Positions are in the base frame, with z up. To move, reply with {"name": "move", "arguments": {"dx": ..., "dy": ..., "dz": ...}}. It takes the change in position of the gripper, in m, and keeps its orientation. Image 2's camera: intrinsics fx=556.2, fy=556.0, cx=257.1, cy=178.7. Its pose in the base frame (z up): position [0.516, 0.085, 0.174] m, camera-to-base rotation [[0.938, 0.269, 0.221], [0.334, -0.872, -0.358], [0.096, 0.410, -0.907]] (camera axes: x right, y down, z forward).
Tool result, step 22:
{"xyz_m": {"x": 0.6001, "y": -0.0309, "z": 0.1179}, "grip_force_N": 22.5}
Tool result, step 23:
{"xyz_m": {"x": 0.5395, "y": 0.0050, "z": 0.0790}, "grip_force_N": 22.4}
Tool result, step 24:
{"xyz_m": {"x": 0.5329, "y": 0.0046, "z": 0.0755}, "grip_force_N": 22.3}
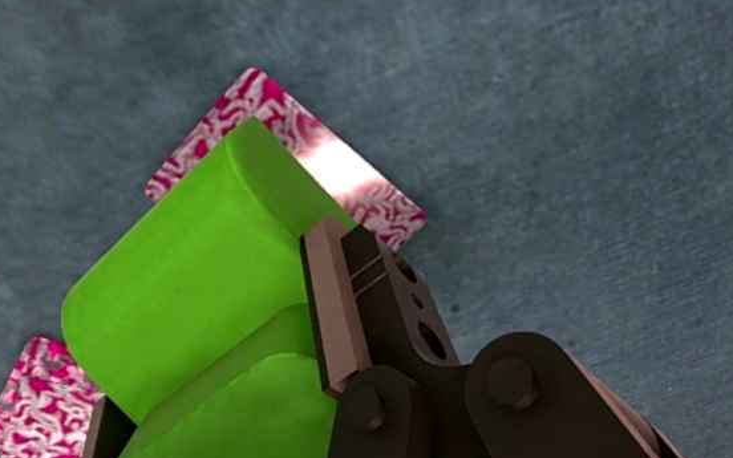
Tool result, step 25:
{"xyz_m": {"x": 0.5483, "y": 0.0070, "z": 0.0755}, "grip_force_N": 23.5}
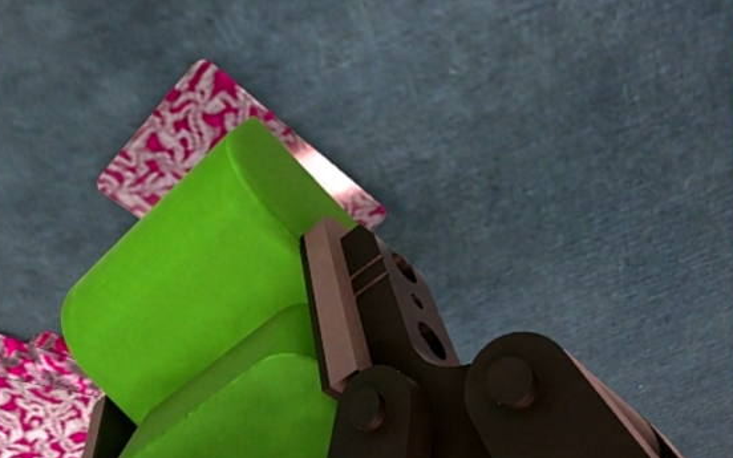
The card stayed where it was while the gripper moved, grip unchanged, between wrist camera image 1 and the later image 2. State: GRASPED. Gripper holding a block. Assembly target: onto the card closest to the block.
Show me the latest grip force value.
23.5 N
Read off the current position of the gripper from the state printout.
{"x": 0.5483, "y": 0.0070, "z": 0.0755}
